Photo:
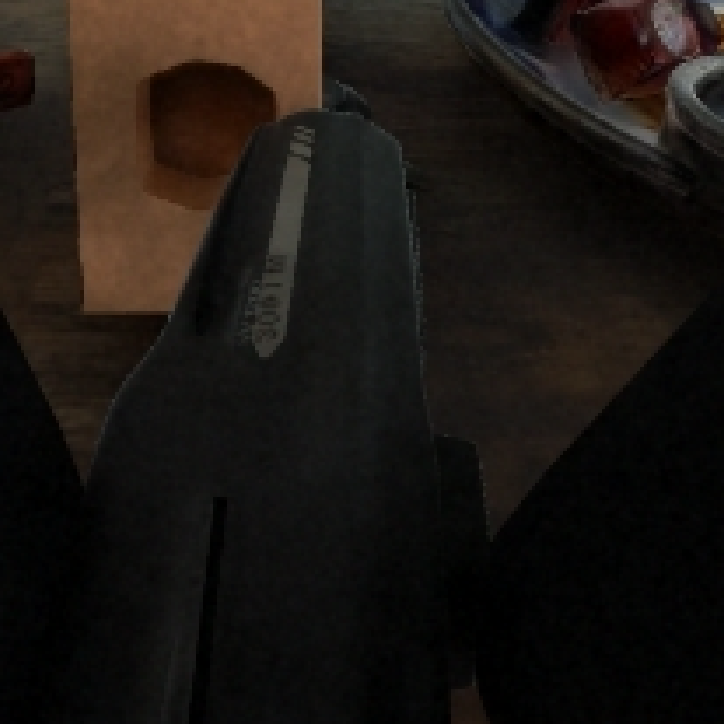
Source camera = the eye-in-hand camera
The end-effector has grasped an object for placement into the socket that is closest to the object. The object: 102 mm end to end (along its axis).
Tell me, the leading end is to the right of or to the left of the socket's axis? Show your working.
Leading end at x=321, y=174, socket at x=203, y=136
Gap along the axis ≈ 24.6 mm
Pushed straight in, it lands at x=309, y=143
Its miss has a component of 105.9 px right
Scale that way ≈ 4.95 px/mm
Offset = 105.9 / 4.95 = 21.4 mm
=> right

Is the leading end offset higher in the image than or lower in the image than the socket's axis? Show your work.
Leading end at x=321, y=174, socket at x=203, y=136
Gap along the axis ≈ 24.6 mm
Pushed straight in, it lands at x=309, y=143
Its miss has a component of 6.9 px toward the bottom of the picture
Scale that way ≈ 4.84 px/mm
Offset = 6.9 / 4.84 = 1.4 mm
=> lower

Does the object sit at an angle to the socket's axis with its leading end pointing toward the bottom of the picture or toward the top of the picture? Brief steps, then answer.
Leading end at x=321, y=174
50 mm back along its center line: x=294, y=401
If it were straight, that would be at x=364, y=289
The difference has a component of 123.7 px toward the bottom of the picture
At about 8.14 px/mm, that's 123.7 / 8.14 = 15.2 mm
Its back end leans asin(15.2 / 50) = 18° that way, so its leading end points toward the top of the picture
=> up

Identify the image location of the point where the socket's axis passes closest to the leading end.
x=197, y=166
